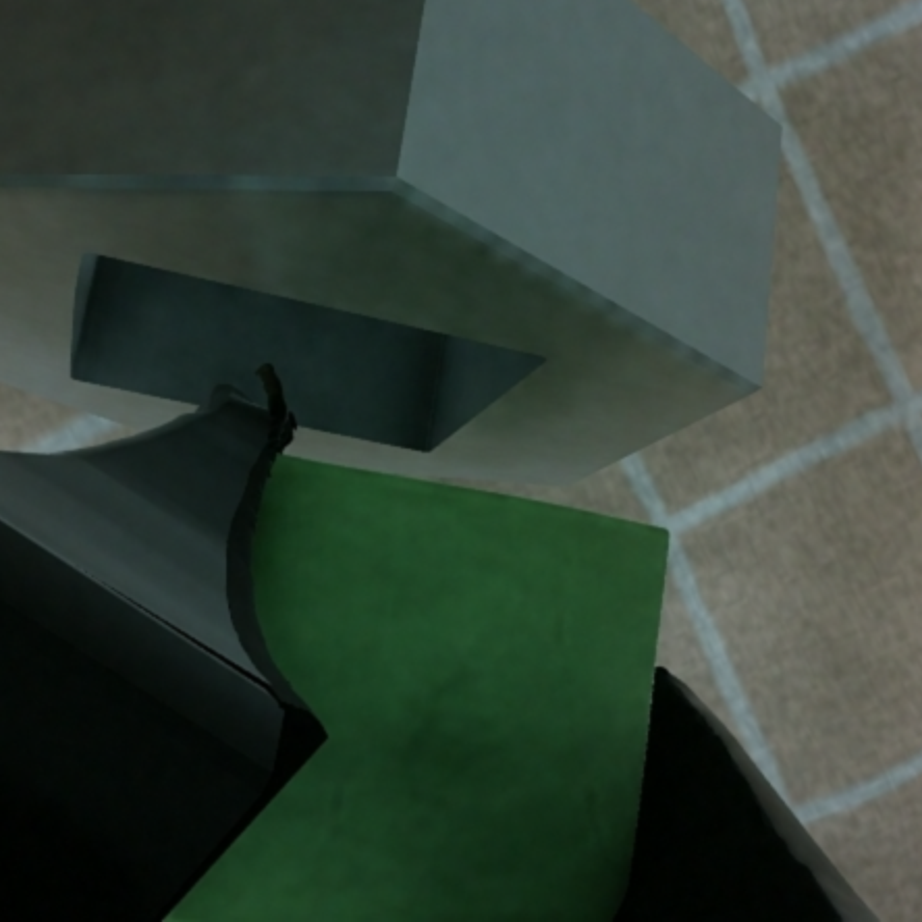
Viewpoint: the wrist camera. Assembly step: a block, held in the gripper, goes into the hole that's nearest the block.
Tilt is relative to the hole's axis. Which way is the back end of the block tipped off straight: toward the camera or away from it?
The back end is tipped away from the camera.
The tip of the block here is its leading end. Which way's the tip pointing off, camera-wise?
Toward the camera.
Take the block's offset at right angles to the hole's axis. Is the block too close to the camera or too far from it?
Too far
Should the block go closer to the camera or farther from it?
Closer
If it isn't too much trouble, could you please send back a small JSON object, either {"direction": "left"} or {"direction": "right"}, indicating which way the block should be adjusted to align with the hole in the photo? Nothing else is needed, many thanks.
{"direction": "left"}
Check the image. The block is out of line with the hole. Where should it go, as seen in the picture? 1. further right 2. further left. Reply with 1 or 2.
2
